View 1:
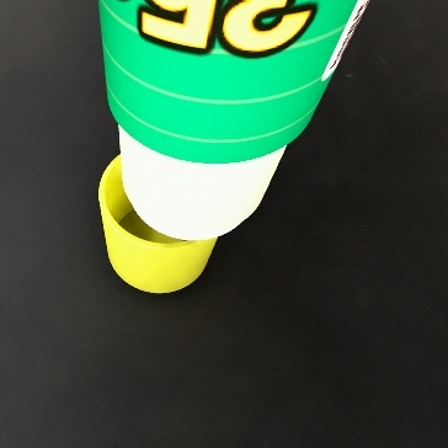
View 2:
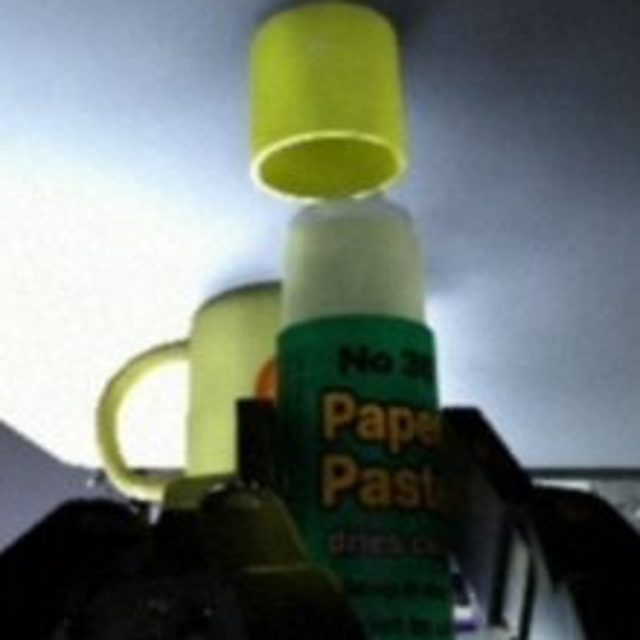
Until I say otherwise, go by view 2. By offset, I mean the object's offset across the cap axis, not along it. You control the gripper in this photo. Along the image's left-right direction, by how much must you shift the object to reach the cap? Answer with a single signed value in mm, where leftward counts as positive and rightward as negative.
+3.9 mm
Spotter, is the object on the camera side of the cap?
No
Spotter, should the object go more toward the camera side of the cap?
Yes
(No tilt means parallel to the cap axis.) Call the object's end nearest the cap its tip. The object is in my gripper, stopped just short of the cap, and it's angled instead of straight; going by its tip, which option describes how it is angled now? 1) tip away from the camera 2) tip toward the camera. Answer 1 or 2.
1
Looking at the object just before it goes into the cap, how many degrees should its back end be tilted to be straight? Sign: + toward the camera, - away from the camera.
-2°
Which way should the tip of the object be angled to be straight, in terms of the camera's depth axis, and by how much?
Toward the camera, 2°
